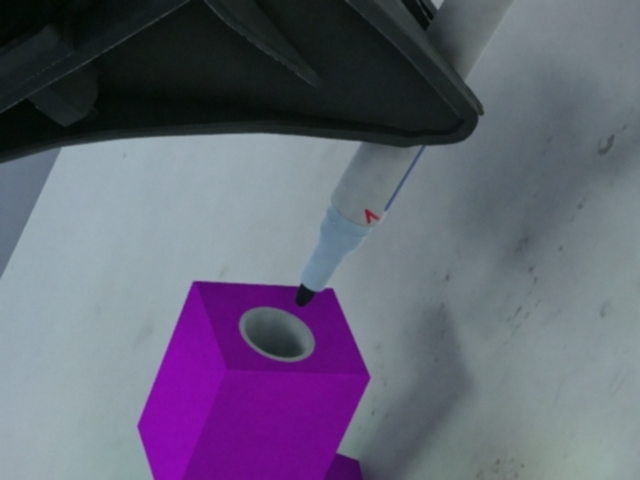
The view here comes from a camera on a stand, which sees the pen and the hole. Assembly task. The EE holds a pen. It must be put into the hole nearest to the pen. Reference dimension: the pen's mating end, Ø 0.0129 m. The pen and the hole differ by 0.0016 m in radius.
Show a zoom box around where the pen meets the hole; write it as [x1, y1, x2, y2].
[150, 180, 410, 440]
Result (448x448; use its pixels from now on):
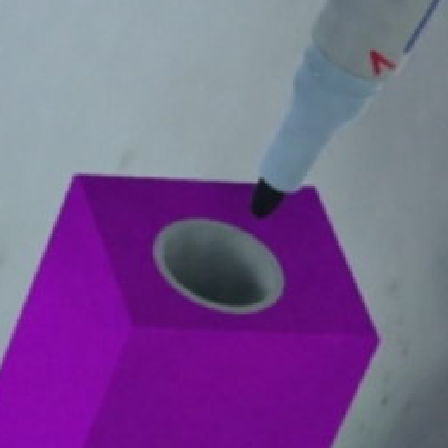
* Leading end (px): [255, 215]
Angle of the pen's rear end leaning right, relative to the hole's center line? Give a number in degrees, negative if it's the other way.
6
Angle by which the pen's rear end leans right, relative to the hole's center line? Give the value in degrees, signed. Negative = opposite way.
6
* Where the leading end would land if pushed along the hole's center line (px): [234, 265]
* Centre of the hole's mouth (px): [218, 265]
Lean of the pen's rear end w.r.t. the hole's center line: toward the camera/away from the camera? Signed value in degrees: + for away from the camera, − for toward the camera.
2
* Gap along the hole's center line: 9 mm
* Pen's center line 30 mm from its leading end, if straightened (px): [327, 48]
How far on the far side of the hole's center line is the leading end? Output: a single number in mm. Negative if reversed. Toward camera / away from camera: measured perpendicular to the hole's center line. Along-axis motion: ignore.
1
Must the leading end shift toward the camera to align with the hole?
Yes
